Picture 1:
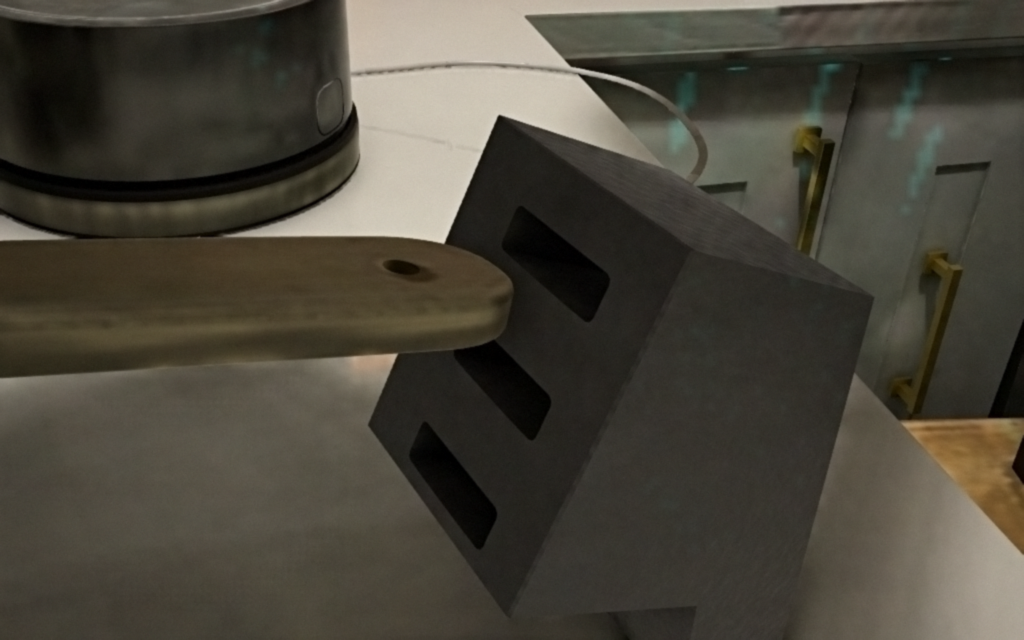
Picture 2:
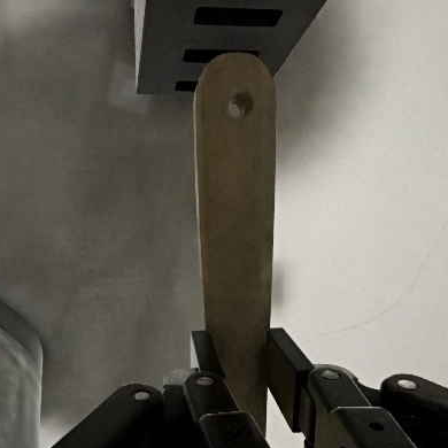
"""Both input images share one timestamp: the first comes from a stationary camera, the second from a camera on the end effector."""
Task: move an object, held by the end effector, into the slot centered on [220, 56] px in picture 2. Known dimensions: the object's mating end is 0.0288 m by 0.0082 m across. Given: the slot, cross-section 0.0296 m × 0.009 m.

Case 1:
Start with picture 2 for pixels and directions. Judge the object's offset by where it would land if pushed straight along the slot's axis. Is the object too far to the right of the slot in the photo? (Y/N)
Y
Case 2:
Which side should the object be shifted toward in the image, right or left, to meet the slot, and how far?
Left, 4.8 mm
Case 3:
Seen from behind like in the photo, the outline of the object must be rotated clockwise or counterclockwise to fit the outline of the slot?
clockwise
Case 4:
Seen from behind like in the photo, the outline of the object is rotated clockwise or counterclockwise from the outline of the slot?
counterclockwise
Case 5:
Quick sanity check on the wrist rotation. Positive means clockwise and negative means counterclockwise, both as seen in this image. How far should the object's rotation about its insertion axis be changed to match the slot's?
4°
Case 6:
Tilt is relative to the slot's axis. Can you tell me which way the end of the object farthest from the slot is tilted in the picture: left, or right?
Left
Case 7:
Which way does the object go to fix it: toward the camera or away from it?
Away from the camera, 16.0 mm.
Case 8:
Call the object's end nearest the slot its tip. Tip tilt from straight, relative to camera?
11° toward the camera.
